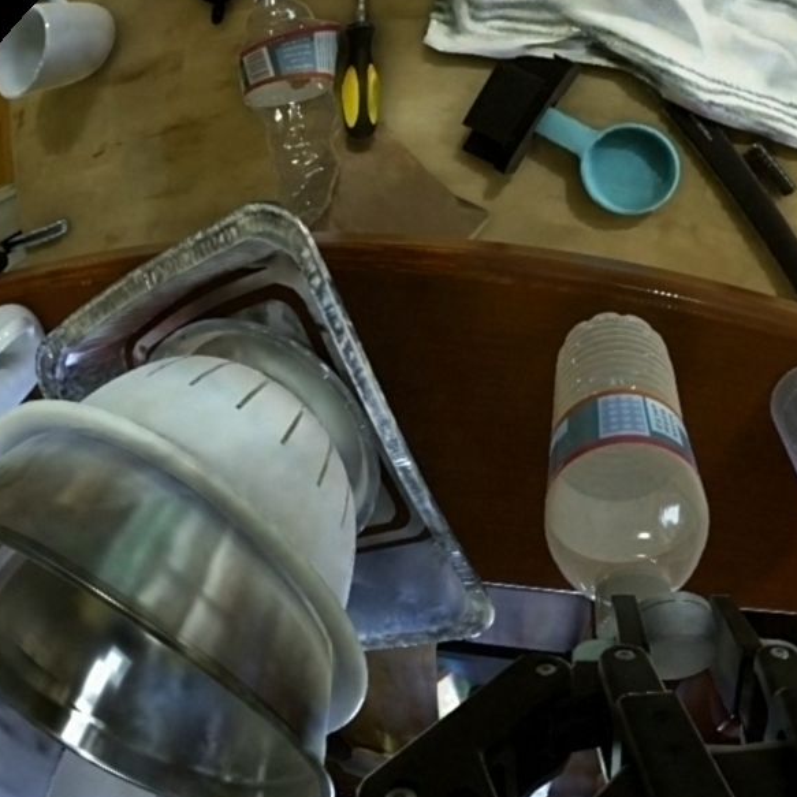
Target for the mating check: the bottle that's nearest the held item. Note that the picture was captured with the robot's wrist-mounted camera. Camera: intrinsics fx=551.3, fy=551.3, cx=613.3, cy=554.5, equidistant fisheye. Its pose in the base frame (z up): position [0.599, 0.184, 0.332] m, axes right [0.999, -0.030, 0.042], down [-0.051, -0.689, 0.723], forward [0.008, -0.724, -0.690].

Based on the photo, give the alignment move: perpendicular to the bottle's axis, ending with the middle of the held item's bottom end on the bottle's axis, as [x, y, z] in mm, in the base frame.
[-10.4, -8.4, 0.0]
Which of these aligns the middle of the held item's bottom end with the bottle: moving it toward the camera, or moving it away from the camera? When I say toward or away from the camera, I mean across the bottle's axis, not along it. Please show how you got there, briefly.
Leading end at [669, 617], bottle at [636, 630]
Gap along the axis ≈ 1.8 mm
Pushed straight on, it lands at [669, 613]
Its miss has a component of 13.8 px toward the camera
Scale that way ≈ 1.85 px/mm
Offset = 13.8 / 1.85 = 7.5 mm
=> Away
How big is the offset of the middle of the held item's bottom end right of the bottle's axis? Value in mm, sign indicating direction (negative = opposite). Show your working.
Leading end at [669, 617], bottle at [636, 630]
Gap along the axis ≈ 1.8 mm
Pushed straight on, it lands at [669, 613]
Its miss has a component of 34.8 px right
Scale that way ≈ 3.13 px/mm
Offset = 34.8 / 3.13 = 11.1 mm
=> 11.1
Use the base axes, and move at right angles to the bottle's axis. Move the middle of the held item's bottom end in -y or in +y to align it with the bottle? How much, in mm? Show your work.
Move right ≈ -11.1 mm, along [1.00, 0.09, 0.00]
Move away from the camera ≈ 7.5 mm, along [0.09, -1.00, 0.00]
y: -11.1 × 0.09 + 7.5 × -1.0 = -8.5 mm
=> -y, 8.5 mm
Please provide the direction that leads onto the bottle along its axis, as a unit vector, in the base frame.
[0.00, 0.00, -1.00]
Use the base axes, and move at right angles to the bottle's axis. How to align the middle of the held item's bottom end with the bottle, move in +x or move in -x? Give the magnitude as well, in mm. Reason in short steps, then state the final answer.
Move right ≈ -11.1 mm, along [1.00, 0.09, 0.00]
Move away from the camera ≈ 7.5 mm, along [0.09, -1.00, 0.00]
x: -11.1 × 1.0 + 7.5 × 0.09 = -10.4 mm
=> -x, 10.4 mm
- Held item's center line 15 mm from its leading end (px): [676, 657]
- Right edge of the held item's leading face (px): [711, 612]
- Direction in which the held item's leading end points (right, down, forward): [-0.06, -0.71, 0.70]
